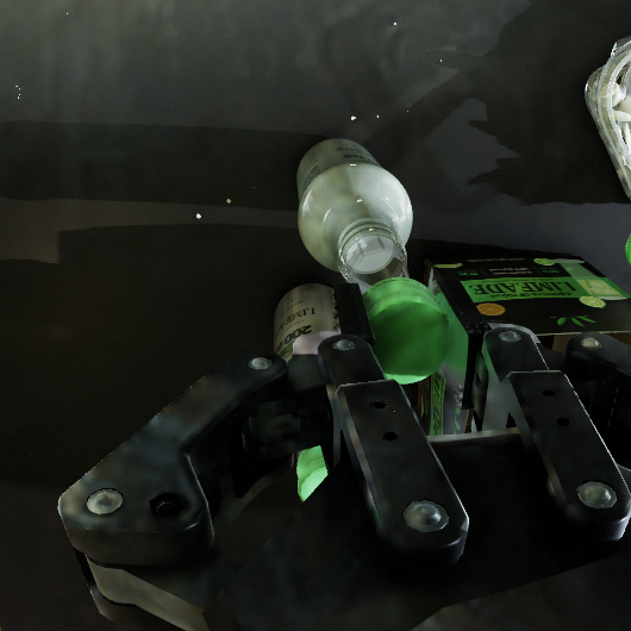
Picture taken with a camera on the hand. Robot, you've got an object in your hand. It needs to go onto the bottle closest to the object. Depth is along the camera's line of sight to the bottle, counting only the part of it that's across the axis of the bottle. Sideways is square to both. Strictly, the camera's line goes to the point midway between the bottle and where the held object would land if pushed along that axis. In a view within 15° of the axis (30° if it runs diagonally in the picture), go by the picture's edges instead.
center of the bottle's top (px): [379, 276]
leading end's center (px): [395, 316]
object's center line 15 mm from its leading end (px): [405, 340]
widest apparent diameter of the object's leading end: 86 px
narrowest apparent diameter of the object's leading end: 76 px
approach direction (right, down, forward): [-0.01, -0.41, 0.91]
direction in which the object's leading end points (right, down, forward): [-0.01, -0.41, 0.91]
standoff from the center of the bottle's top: 25 mm
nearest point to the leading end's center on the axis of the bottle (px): [393, 308]
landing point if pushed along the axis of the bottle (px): [382, 283]
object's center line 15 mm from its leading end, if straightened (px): [405, 340]
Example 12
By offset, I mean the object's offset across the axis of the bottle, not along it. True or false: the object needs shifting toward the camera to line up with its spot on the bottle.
True
